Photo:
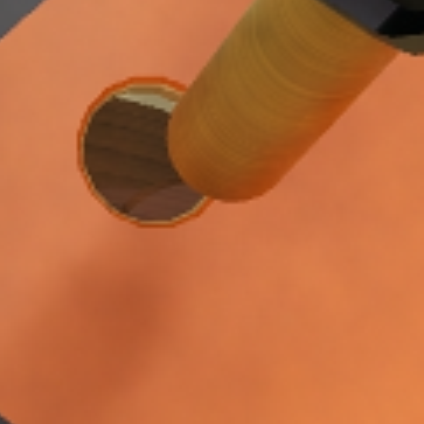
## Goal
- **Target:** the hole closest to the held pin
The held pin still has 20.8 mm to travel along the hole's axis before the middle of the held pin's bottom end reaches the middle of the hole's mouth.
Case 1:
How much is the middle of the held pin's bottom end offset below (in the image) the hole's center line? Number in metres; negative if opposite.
0.005
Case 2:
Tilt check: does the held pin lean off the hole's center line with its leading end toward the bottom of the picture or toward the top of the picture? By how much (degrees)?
0°
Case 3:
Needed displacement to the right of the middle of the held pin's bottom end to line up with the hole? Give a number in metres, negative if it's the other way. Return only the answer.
0.001
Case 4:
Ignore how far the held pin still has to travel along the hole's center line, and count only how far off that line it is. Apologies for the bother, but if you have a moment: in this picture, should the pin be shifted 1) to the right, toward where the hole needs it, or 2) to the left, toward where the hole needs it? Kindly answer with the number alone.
1
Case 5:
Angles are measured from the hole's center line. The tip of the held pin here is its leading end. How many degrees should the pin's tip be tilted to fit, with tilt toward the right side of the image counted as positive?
-5°
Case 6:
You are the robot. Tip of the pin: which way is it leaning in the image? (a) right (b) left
a
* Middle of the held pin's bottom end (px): (225, 145)
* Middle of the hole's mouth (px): (153, 151)
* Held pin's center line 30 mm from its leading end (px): (331, 18)
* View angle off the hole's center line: 20°
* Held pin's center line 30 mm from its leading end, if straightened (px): (374, 17)
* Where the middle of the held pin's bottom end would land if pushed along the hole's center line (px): (142, 216)
